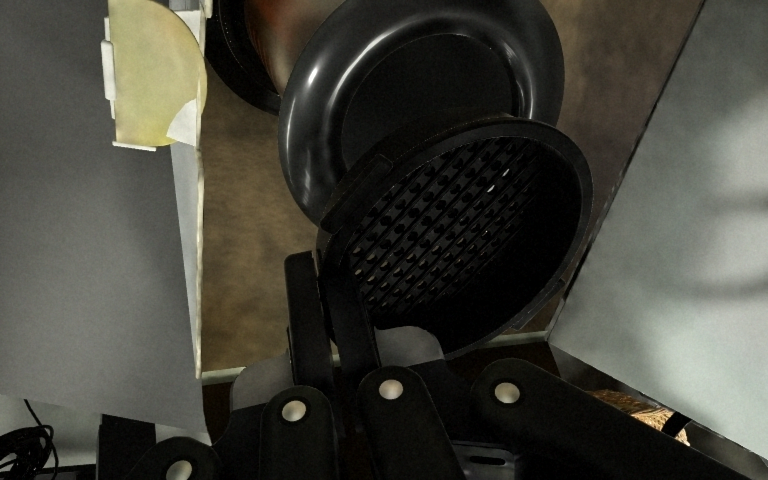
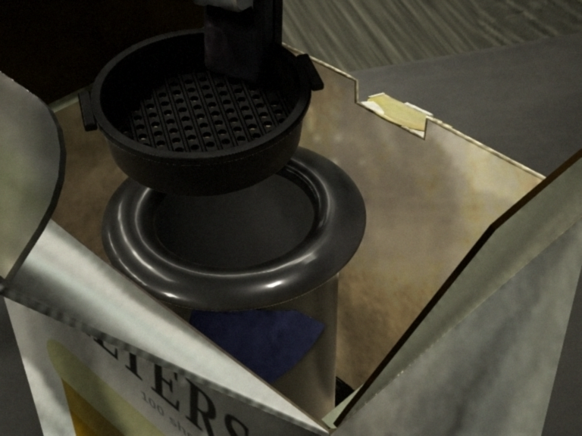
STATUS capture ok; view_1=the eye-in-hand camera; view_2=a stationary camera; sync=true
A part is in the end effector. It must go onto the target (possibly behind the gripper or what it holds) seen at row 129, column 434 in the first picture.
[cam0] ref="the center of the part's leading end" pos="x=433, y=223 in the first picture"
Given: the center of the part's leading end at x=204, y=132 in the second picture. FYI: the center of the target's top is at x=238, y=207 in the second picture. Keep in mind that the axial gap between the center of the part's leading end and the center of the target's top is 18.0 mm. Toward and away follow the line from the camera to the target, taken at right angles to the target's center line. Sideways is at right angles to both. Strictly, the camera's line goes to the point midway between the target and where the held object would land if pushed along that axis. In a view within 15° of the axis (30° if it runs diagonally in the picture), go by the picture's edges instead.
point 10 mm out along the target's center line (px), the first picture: x=450, y=145
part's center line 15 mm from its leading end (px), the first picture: x=459, y=258
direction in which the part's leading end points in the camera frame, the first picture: [-0.35, -0.57, 0.74]
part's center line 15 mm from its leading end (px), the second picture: x=200, y=91
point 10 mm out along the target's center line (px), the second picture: x=236, y=181
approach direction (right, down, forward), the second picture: [0.02, 0.76, 0.65]
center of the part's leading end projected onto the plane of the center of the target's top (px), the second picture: x=208, y=177
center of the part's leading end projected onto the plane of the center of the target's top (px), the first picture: x=407, y=187
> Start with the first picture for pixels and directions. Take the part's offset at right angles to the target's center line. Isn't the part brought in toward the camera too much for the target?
No
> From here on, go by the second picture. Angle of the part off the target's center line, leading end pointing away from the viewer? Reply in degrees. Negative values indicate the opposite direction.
-0.1
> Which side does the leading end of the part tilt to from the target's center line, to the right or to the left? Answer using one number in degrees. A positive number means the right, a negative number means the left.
0.7
